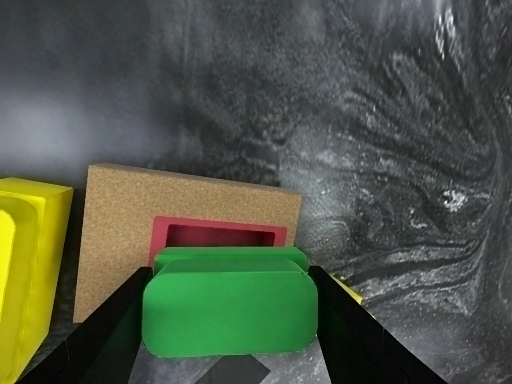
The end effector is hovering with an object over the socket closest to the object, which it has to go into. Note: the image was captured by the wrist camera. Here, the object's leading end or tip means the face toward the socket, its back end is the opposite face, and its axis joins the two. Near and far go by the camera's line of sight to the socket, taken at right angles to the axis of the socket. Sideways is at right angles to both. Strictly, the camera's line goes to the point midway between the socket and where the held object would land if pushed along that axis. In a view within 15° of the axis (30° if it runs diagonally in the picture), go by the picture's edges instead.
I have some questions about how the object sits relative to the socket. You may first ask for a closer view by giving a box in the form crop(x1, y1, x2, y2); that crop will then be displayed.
crop(70, 184, 270, 384)
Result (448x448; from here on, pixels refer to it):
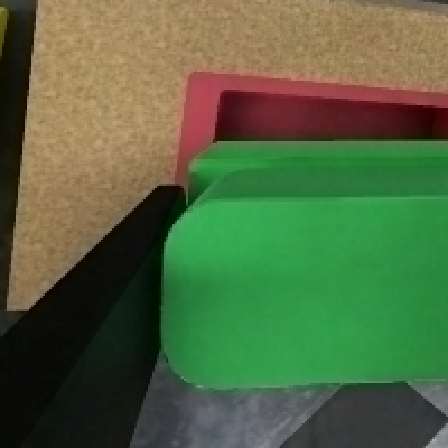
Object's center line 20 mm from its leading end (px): [363, 247]
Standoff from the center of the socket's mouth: 32.1 mm
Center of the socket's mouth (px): [339, 159]
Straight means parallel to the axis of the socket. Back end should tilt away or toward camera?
away
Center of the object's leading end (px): [362, 214]
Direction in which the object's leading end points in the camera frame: [-0.10, 0.03, 0.99]
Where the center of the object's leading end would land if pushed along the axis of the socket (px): [336, 158]
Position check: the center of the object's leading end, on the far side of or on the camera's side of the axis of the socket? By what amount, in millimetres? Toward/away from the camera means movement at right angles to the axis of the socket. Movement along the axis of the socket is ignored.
0.6 mm to the camera's side
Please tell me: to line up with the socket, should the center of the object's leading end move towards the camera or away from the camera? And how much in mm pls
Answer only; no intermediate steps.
0.6 mm away
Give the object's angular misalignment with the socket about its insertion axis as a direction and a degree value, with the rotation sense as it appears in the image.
anticlockwise 7 deg
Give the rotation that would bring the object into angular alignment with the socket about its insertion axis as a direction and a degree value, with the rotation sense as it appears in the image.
clockwise 7 deg
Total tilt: 16 deg
